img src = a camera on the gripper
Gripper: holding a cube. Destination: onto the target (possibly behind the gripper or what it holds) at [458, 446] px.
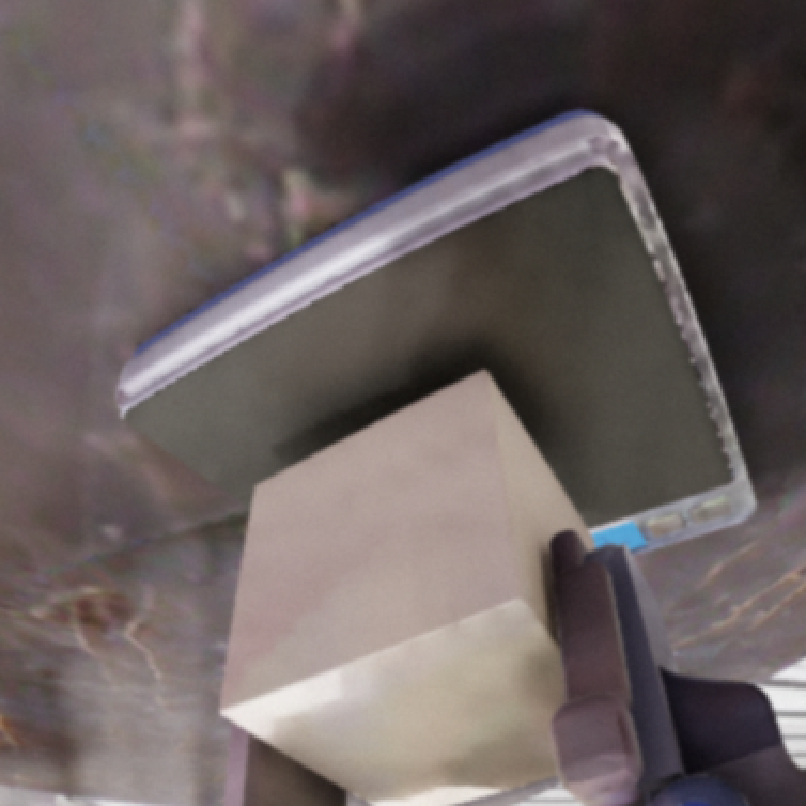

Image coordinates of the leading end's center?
x=432, y=512

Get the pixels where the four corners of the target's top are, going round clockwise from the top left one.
x=111, y=415, x=615, y=157, x=740, y=484, x=378, y=600

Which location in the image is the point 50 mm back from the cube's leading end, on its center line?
x=445, y=737

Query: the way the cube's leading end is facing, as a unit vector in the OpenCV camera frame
[-0.05, -0.75, 0.66]

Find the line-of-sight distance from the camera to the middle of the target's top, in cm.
15.1 cm

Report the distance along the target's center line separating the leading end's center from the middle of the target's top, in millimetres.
12 mm

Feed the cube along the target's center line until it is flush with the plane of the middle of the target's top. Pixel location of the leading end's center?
x=429, y=465

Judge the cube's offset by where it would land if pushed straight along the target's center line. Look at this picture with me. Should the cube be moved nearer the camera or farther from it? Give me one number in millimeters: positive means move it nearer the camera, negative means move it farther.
+6 mm

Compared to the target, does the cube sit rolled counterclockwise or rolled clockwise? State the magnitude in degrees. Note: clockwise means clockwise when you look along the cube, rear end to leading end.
0°

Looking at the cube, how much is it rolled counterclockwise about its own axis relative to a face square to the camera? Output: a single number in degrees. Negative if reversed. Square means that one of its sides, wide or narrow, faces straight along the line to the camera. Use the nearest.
28

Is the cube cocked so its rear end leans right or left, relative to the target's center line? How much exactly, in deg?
0°

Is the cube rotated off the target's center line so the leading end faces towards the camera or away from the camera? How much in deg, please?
Away, 12°

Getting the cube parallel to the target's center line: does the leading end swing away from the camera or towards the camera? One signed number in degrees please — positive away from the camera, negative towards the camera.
-12
